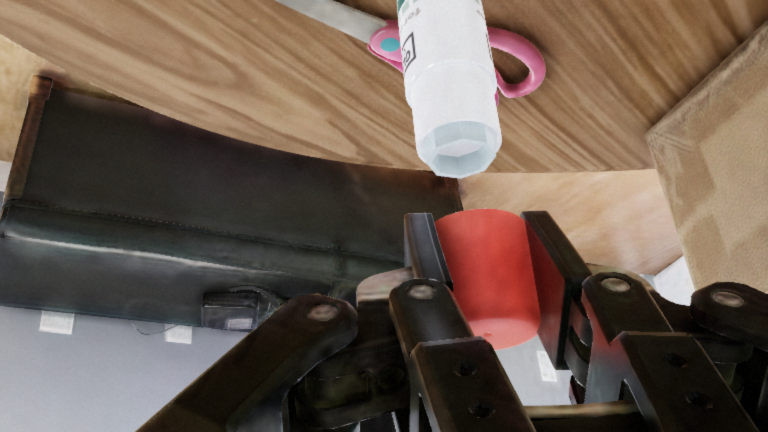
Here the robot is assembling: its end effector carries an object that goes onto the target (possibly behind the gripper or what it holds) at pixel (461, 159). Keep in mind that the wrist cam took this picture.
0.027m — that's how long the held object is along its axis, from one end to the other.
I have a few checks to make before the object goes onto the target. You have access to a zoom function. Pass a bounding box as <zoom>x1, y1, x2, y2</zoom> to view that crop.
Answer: <zoom>310, 20, 620, 330</zoom>
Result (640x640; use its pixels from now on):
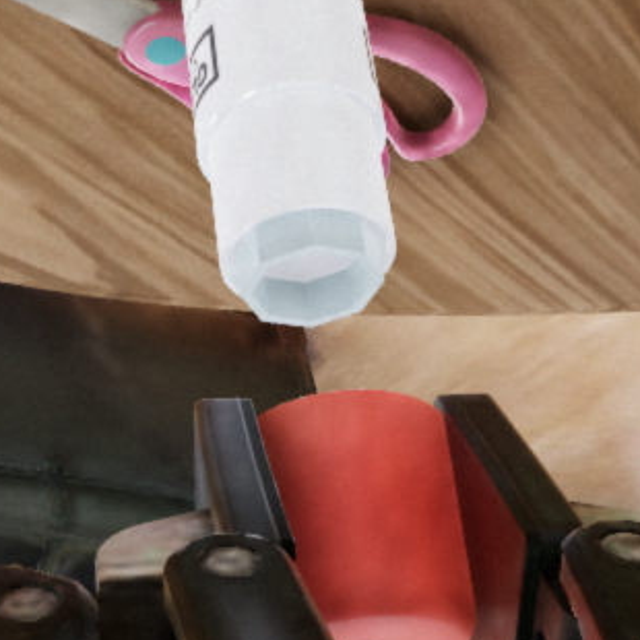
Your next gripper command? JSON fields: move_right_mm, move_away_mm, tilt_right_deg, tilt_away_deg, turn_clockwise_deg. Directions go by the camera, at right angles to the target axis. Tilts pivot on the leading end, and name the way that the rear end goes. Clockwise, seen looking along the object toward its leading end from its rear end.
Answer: {"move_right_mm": -0.7, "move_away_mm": 2.0, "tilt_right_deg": 1, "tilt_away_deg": 0, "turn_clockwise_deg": 0}
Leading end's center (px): (339, 443)
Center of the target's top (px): (311, 288)
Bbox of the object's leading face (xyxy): [231, 388, 448, 491]
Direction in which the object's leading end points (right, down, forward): [-0.05, -0.87, 0.50]
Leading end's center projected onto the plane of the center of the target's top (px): (315, 278)
